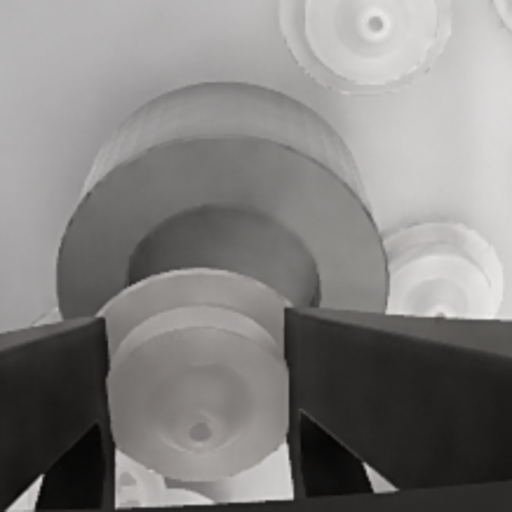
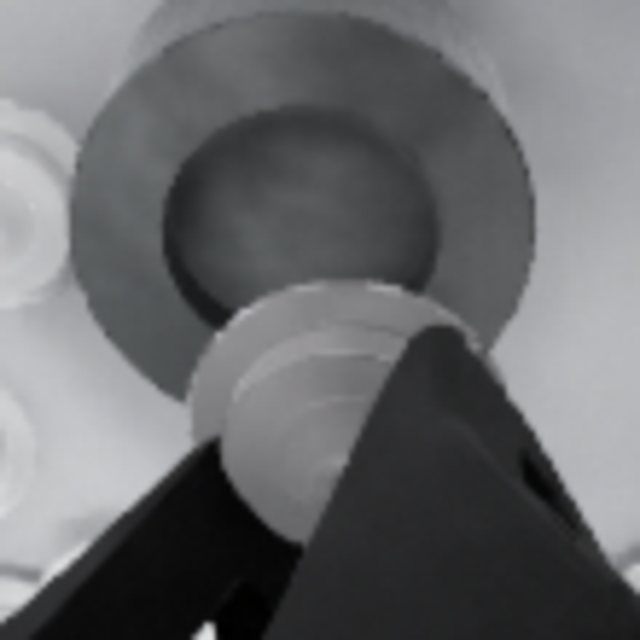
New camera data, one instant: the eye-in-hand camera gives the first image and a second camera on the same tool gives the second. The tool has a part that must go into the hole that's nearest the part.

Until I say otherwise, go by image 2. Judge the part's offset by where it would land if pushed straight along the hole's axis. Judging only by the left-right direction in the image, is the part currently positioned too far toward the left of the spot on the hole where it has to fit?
No

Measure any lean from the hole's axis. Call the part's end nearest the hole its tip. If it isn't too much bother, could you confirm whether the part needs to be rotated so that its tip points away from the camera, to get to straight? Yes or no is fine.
Yes

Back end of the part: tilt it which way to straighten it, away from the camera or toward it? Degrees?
Toward the camera, 2.3°

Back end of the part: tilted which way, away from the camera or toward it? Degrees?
Away from the camera, 2.3°

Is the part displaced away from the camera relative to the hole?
Yes

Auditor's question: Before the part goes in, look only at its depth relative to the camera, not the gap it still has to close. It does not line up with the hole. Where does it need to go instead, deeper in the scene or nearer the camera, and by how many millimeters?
Nearer the camera, 4 mm

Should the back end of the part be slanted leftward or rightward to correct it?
It should be slanted rightward.

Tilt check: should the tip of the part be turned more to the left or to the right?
left
